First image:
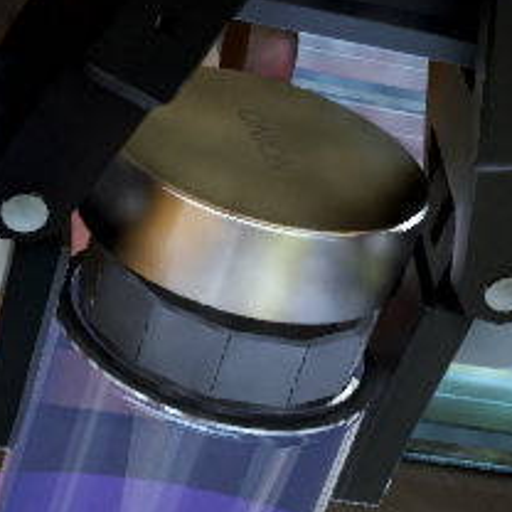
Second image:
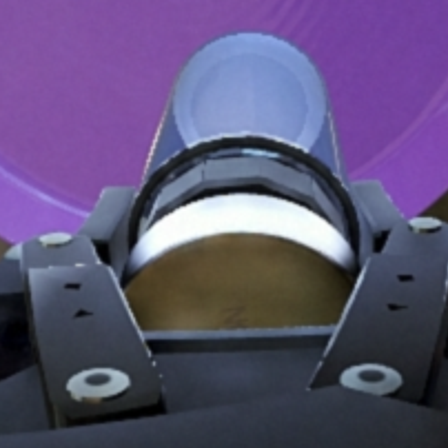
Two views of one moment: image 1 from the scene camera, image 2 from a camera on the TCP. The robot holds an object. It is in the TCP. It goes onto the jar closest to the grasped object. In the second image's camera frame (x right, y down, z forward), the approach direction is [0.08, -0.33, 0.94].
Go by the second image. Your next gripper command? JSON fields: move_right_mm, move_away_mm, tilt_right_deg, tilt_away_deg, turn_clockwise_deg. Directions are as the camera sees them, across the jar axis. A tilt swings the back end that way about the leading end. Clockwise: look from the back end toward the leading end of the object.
{"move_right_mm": -0.2, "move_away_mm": -5.5, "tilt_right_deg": -1, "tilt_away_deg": 0, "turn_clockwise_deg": 0}
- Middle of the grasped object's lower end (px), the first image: (238, 228)
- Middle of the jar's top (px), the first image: (239, 260)
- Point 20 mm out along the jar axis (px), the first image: (287, 120)
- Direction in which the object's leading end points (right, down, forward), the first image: [-0.24, 0.83, 0.50]
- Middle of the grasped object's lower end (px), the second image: (242, 304)
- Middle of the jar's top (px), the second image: (242, 273)
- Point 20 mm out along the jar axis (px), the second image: (239, 339)
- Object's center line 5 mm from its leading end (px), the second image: (241, 320)
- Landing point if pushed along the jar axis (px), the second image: (242, 300)
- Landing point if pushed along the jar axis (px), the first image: (234, 238)
